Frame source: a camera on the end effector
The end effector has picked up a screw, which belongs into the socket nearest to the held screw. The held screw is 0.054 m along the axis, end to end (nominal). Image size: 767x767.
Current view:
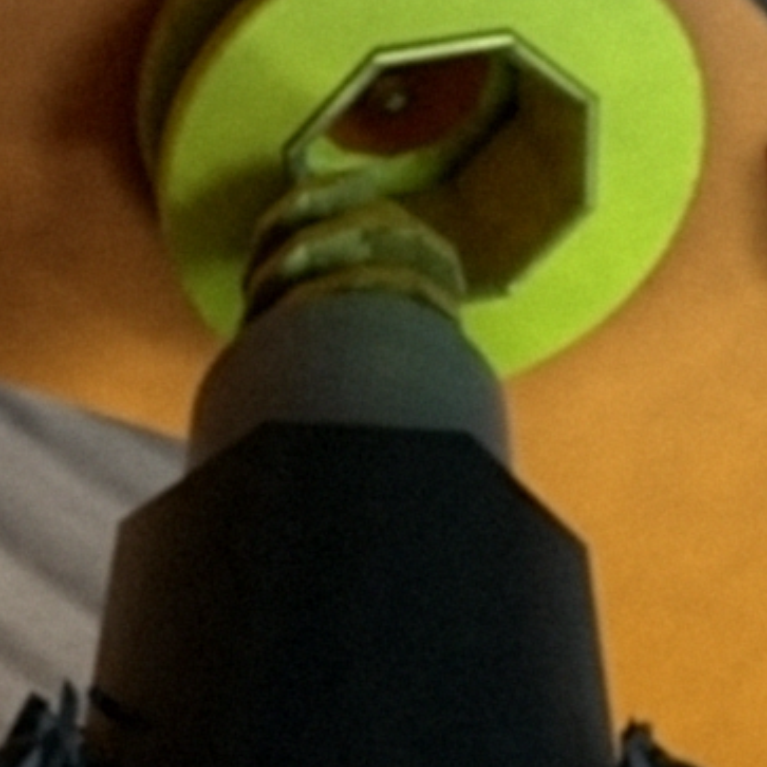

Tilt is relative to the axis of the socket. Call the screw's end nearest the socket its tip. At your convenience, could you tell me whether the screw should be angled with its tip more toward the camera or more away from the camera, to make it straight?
Toward
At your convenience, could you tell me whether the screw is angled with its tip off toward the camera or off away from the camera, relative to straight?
Away
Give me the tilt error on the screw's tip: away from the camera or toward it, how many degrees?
Away from the camera, 5°
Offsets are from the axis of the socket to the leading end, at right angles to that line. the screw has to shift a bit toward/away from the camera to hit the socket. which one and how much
away, 2.2 mm
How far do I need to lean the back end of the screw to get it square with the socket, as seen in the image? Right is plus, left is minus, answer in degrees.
12°
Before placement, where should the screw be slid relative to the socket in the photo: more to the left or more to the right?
It should be slid more to the right.
